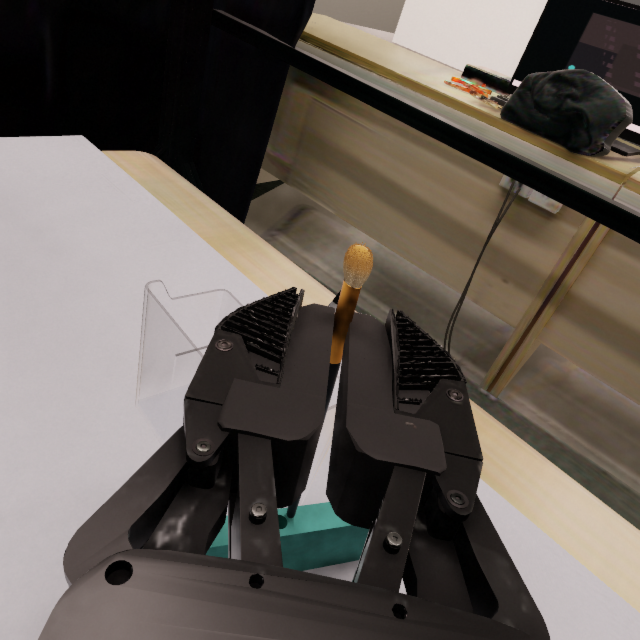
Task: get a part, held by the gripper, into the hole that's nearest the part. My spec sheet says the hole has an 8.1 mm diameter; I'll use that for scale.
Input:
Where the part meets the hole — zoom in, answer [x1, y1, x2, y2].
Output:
[250, 470, 350, 570]
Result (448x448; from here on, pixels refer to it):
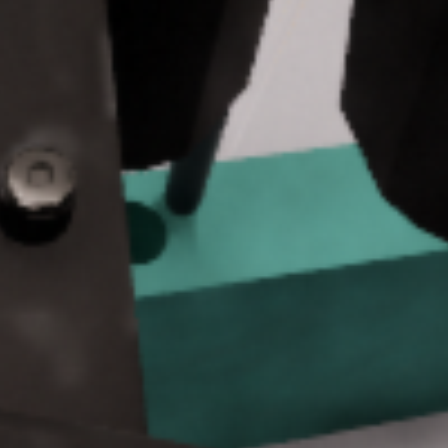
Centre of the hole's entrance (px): (133, 232)
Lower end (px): (179, 207)
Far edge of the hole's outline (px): (146, 204)
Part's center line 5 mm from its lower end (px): (186, 182)
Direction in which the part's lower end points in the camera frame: [-0.19, 0.80, 0.56]
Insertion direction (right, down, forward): [-0.28, 0.78, 0.56]
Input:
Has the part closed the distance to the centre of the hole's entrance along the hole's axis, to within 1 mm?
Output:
Yes
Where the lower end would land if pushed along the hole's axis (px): (179, 208)
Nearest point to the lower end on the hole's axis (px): (134, 232)
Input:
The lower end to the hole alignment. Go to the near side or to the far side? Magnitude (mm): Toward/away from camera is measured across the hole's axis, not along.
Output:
Near side, 6 mm
